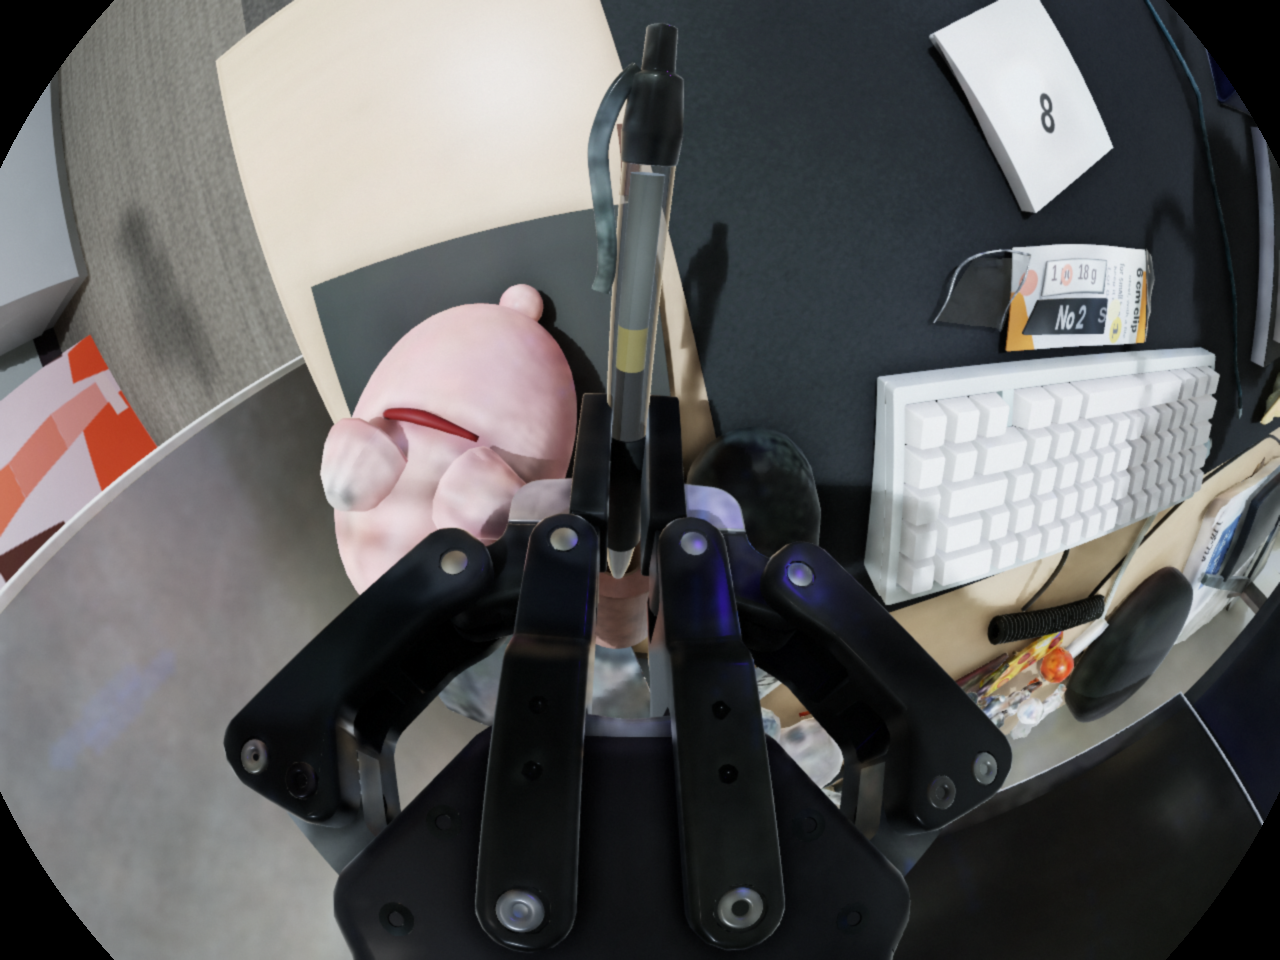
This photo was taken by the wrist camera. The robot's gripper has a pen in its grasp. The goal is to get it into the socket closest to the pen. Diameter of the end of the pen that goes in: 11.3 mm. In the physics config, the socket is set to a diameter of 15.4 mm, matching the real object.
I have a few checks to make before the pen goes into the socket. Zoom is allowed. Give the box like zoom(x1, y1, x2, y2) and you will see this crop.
zoom(520, 460, 720, 660)
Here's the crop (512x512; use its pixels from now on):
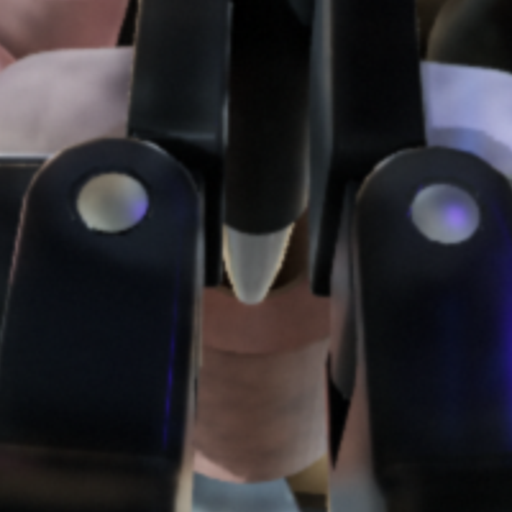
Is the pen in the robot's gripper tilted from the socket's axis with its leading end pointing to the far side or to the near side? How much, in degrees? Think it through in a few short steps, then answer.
Leading end at (250, 292)
30 mm back along its center line: (263, 118)
If it were straight, that would be at (256, 145)
The difference has a component of 29.0 px to the far side
At about 7.5 px/mm, that's 29.0 / 7.5 = 3.9 mm
Its back end leans asin(3.9 / 30) = 7° that way, so its leading end points to the near side
Final answer: 7 degrees to the near side
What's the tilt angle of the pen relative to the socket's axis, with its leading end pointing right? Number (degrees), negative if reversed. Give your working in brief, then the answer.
Leading end at (250, 292)
30 mm back along its center line: (263, 118)
If it were straight, that would be at (256, 145)
The difference has a component of 5.5 px right
At about 9.53 px/mm, that's 5.5 / 9.53 = 0.6 mm
Its back end leans asin(0.6 / 30) = 1° that way, so its leading end points left
Final answer: -1
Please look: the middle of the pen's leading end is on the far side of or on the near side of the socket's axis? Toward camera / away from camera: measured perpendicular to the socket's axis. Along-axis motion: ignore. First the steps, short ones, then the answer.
Leading end at (250, 292), socket at (252, 241)
Gap along the axis ≈ 3.2 mm
Pushed straight in, it lands at (249, 305)
Its miss has a component of 64.0 px to the near side
Scale that way ≈ 6.66 px/mm
Offset = 64.0 / 6.66 = 9.6 mm
Final answer: Near side
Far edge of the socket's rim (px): (254, 193)
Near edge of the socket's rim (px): (250, 293)
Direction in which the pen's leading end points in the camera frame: [-0.08, 0.75, 0.65]
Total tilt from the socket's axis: 7 degrees
